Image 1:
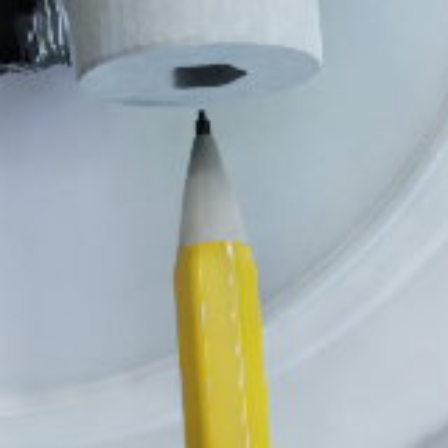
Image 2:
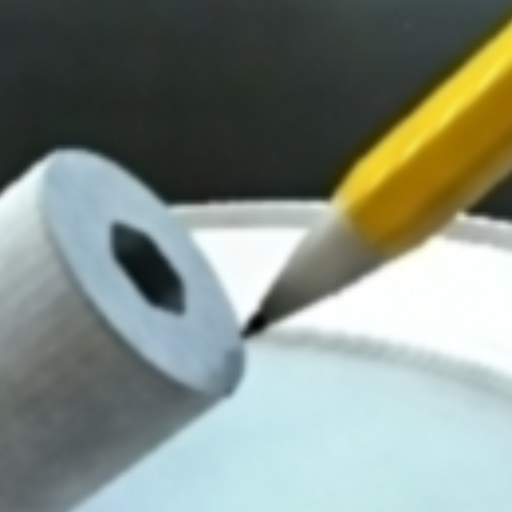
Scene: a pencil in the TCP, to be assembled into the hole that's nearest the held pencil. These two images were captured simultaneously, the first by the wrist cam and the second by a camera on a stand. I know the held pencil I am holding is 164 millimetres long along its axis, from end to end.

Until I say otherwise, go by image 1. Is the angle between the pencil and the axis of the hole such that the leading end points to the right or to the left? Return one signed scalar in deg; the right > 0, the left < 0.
0
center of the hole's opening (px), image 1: [199, 76]

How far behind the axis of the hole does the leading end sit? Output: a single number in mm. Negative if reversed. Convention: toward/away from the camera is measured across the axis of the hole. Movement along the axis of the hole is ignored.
9.5

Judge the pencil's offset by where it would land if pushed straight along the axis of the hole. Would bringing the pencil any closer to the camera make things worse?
No
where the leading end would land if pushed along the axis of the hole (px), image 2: [236, 341]
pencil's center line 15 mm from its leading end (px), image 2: [386, 209]
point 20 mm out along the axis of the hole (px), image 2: [361, 103]
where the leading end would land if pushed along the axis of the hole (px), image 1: [201, 103]
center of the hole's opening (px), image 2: [148, 268]
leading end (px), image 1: [201, 110]
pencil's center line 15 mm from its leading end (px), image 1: [213, 267]
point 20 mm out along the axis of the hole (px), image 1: [217, 302]
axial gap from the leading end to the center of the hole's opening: 0.7 mm
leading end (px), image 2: [243, 335]

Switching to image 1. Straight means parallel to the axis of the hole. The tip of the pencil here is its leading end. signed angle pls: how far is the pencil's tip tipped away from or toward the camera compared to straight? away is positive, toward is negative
+5°

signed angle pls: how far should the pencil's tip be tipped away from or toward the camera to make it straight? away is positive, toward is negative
-5°

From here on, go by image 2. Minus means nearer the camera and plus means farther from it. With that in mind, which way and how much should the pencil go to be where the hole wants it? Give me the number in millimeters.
-5.0 mm

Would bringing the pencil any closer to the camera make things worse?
No
